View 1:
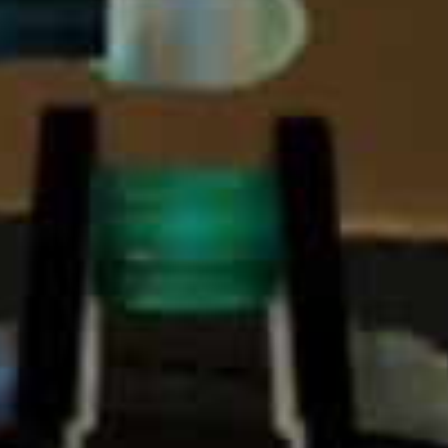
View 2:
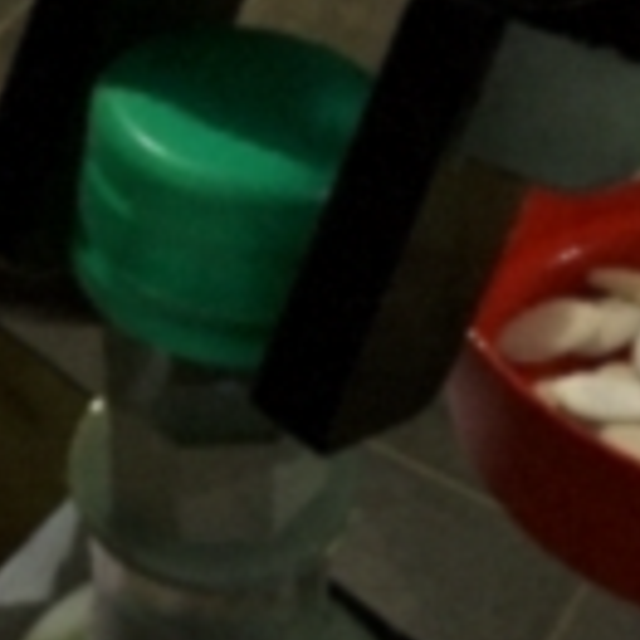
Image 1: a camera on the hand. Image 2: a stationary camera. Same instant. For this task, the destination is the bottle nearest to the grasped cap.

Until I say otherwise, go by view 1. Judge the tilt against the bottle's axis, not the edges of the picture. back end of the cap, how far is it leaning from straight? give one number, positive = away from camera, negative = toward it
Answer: -11°

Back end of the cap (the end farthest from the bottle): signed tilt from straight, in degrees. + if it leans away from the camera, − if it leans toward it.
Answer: -11°
